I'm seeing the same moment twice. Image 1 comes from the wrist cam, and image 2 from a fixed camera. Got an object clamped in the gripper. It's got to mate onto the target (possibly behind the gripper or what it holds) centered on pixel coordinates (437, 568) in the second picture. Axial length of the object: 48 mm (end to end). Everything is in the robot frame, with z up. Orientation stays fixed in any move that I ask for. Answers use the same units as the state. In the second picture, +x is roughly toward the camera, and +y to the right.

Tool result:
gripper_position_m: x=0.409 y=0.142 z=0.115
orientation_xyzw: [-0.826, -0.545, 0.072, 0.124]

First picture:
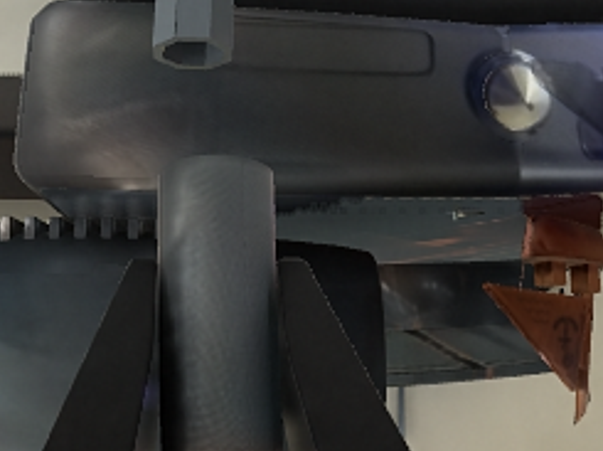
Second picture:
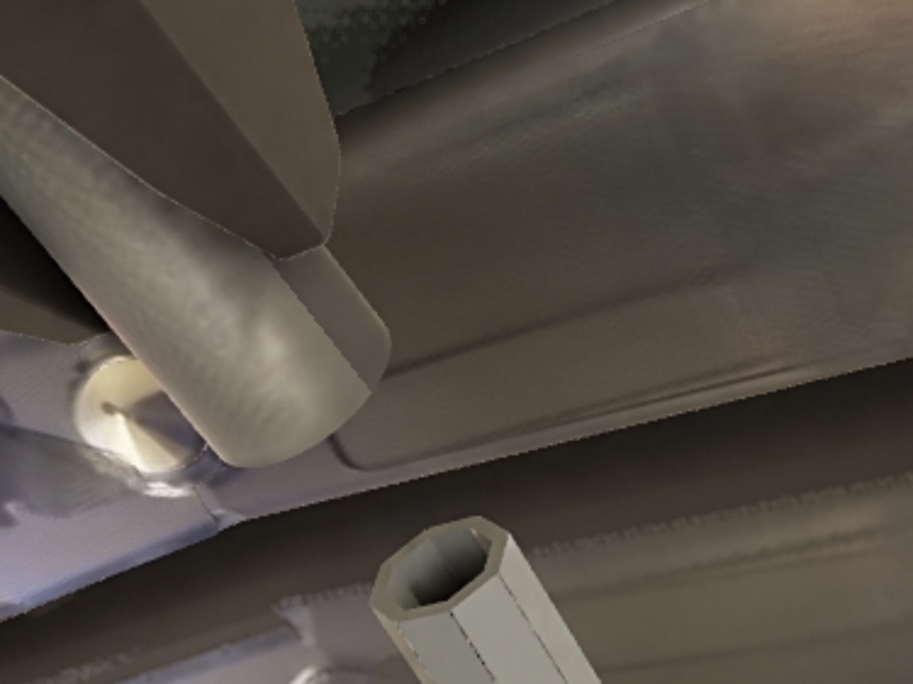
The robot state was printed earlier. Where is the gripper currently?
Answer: x=0.409 y=0.142 z=0.115
